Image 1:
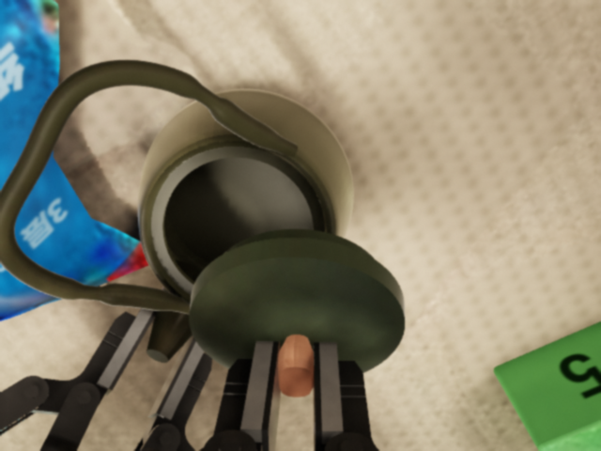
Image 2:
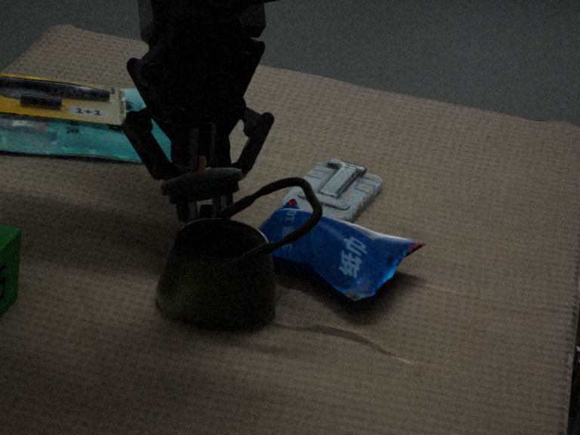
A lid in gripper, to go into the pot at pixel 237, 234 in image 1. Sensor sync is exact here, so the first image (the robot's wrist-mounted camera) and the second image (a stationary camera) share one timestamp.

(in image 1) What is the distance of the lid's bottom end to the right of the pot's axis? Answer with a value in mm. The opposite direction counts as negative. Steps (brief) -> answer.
Leading end at (298,290), pot at (237,234)
Gap along the axis ≈ 43.2 mm
Pushed straight in, it lands at (297,243)
Its miss has a component of 60.9 px to the right
Scale that way ≈ 2.58 px/mm
Offset = 60.9 / 2.58 = 23.6 mm
Answer: 23.6
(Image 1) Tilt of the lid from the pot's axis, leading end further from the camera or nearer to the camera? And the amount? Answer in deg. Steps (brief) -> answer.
If it were straight, the lid would be seen about 25° from end-on
It's seen about 51° from end-on
Its rear end leans 51 - 25 = 26° further from the camera, so its leading end points nearer to the camera
Answer: nearer, 26 degrees
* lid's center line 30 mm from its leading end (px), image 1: (295,372)
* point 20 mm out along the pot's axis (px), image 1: (232,253)
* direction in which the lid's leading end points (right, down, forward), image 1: [0.03, -0.71, 0.71]
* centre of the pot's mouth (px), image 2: (223,238)
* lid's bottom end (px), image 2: (204,196)
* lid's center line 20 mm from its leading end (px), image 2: (199,171)
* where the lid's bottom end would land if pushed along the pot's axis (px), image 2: (199,244)
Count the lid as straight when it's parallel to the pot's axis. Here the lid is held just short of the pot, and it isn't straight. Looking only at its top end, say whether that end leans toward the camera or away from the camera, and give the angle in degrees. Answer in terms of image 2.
Away from the camera, 20°
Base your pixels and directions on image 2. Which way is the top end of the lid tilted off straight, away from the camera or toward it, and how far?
Away from the camera, 20 degrees
